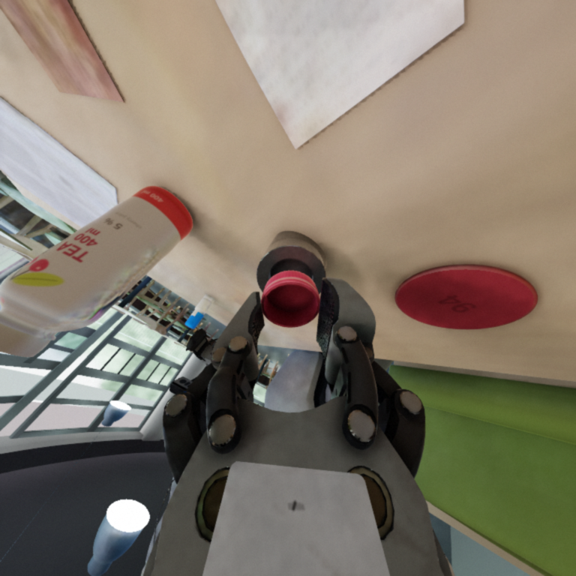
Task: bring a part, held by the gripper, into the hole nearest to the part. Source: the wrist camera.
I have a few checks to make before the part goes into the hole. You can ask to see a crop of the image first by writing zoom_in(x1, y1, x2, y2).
zoom_in(230, 220, 340, 330)
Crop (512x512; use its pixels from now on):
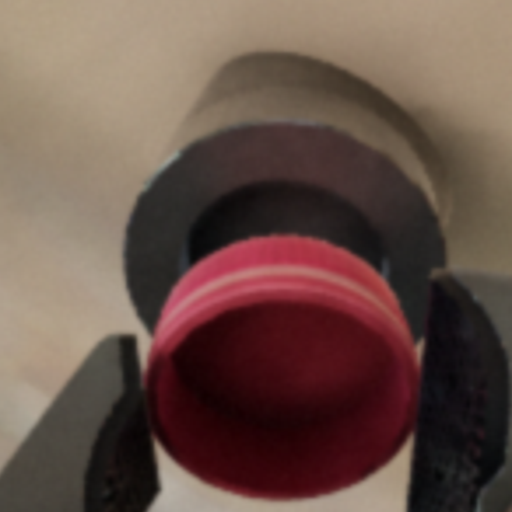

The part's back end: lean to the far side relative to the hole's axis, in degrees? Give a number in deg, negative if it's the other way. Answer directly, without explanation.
2

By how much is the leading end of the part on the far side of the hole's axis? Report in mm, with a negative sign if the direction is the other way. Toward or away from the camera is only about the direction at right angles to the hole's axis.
-8

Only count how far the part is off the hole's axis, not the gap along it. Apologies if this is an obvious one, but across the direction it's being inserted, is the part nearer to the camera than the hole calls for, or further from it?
nearer

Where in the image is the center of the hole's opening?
(283, 275)

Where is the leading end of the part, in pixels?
(281, 335)

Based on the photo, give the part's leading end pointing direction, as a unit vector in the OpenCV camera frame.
[0.00, -0.56, 0.83]

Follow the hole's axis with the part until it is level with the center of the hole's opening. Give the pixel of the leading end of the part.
(290, 241)
